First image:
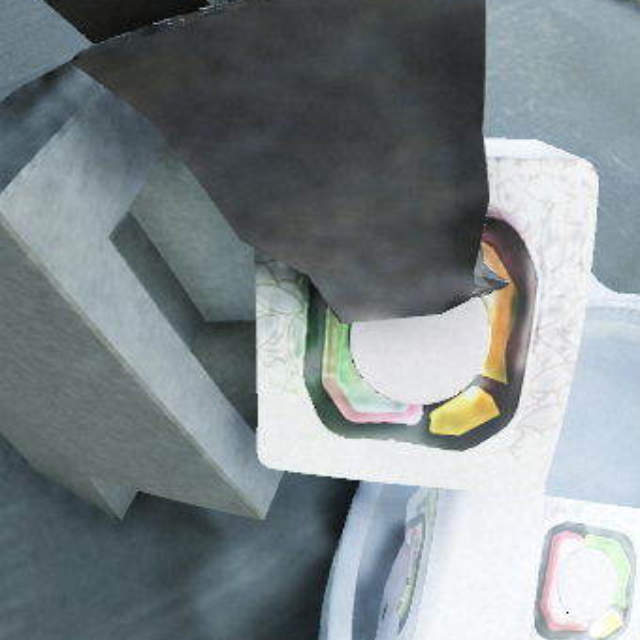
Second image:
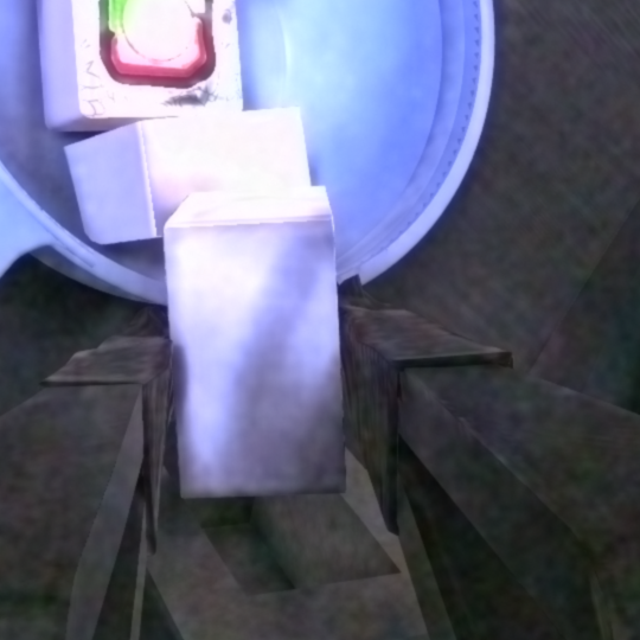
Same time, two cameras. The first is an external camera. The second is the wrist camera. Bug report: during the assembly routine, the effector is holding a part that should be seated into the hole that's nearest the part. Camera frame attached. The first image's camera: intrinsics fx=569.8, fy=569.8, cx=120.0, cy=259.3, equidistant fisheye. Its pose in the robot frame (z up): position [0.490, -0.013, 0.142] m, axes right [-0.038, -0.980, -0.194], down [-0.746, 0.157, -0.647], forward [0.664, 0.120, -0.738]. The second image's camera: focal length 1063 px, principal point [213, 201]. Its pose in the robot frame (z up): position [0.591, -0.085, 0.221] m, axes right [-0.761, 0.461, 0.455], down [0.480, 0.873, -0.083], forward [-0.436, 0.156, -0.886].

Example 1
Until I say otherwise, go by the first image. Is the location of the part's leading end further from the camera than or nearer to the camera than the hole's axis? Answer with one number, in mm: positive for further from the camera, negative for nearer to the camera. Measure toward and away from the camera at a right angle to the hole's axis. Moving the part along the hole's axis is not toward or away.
0.9
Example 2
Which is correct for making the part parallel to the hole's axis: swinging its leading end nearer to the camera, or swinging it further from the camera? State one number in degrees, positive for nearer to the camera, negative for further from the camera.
-17
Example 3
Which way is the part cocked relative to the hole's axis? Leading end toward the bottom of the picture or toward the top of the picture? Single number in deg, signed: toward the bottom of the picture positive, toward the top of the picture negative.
-6
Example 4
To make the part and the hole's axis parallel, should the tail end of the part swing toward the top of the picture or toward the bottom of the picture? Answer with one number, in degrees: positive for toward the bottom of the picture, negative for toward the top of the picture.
-6
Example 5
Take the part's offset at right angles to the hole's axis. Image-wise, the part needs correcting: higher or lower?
Higher
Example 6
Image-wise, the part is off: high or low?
Low
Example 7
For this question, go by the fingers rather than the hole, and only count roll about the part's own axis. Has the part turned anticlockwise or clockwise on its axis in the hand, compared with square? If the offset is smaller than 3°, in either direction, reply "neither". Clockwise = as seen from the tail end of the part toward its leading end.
Clockwise
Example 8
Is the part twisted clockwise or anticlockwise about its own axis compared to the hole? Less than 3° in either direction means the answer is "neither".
Clockwise
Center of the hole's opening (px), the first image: [233, 287]
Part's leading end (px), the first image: [277, 296]
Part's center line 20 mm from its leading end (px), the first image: [430, 304]
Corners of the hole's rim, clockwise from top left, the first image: [195, 113], [310, 317], [260, 444], [105, 239]
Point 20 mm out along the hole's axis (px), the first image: [371, 278]
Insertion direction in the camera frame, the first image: [-0.70, 0.08, 0.71]
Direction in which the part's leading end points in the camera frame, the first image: [-0.88, -0.03, 0.48]
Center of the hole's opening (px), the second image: [261, 492]
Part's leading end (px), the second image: [267, 448]
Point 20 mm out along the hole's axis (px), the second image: [286, 374]
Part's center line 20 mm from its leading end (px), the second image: [259, 317]
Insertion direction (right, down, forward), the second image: [-0.17, 0.93, 0.32]
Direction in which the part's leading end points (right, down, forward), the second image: [0.06, 0.99, 0.12]
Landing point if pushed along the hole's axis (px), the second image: [259, 485]
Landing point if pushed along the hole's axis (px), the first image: [237, 298]
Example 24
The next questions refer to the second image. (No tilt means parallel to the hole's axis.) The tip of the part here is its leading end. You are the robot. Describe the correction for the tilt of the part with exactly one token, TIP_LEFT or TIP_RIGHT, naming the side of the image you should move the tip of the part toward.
TIP_LEFT
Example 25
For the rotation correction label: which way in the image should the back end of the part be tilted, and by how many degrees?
Right, 15°
